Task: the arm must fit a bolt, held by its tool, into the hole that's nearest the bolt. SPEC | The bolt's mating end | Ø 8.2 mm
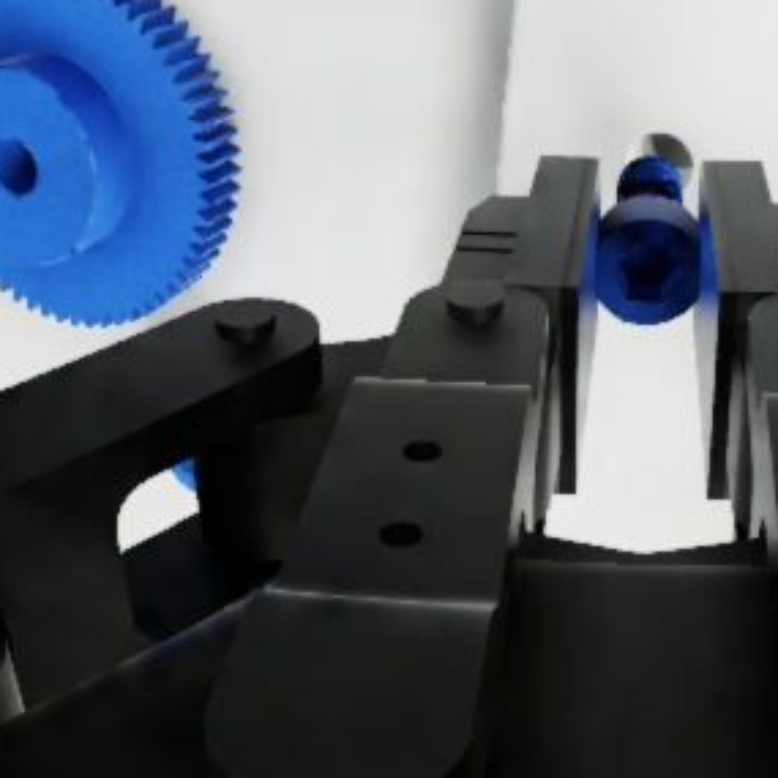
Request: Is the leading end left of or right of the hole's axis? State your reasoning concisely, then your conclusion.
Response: Leading end at [649, 184], hole at [659, 165]
Gap along the axis ≈ 8.5 mm
Pushed straight in, it lands at [664, 166]
Its miss has a component of 5.5 px right
Scale that way ≈ 7.33 px/mm
Offset = 5.5 / 7.33 = 0.8 mm
Final answer: Right
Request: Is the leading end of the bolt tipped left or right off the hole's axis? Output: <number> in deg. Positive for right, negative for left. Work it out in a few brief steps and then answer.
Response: Leading end at [649, 184]
20 mm back along its center line: [648, 245]
If it were straight, that would be at [609, 236]
The difference has a component of 38.2 px right
At about 8.55 px/mm, that's 38.2 / 8.55 = 4.5 mm
Its rear end leans asin(4.5 / 20) = 13° that way, so its leading end points left
Final answer: -13
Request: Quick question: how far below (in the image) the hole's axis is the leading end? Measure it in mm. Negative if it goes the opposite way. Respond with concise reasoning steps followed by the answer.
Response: Leading end at [649, 184], hole at [659, 165]
Gap along the axis ≈ 8.5 mm
Pushed straight in, it lands at [664, 166]
Its miss has a component of 0.1 px down in the image
Scale that way ≈ 7.15 px/mm
Offset = 0.1 / 7.15 = 0.0 mm
Final answer: 0.0
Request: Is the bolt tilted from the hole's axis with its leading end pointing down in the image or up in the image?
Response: Up
